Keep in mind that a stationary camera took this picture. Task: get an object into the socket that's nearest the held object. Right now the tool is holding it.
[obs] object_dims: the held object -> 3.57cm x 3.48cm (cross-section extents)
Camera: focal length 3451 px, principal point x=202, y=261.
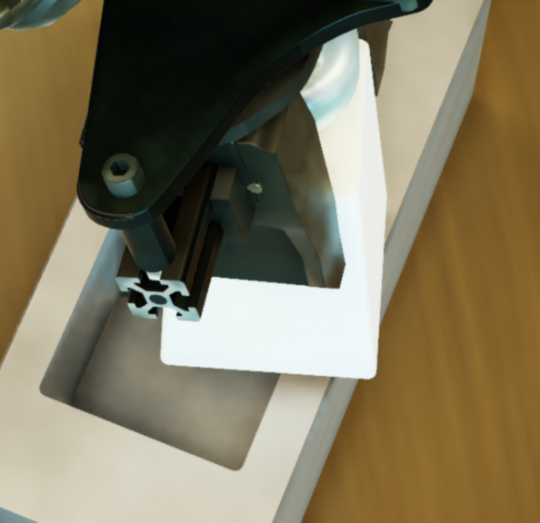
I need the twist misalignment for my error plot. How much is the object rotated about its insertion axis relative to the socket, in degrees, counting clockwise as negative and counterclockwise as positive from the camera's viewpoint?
17°

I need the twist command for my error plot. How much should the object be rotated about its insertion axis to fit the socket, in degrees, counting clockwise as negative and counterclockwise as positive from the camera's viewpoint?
-17°

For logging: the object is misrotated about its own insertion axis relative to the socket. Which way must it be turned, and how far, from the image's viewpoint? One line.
clockwise 17 degrees

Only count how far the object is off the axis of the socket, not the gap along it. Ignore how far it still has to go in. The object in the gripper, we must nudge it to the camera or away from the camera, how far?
To the camera, 10.4 mm.

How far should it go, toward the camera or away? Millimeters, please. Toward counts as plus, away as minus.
+10.4 mm

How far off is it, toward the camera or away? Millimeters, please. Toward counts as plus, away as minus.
-10.4 mm

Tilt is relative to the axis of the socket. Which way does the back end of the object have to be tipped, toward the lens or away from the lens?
Toward the lens

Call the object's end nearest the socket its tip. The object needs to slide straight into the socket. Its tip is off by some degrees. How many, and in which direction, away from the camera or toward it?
3 degrees, toward the camera.

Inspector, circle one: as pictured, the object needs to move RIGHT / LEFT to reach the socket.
Left

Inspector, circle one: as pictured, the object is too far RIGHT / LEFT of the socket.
Right

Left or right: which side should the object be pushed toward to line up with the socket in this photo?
left

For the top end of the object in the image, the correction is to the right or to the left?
right
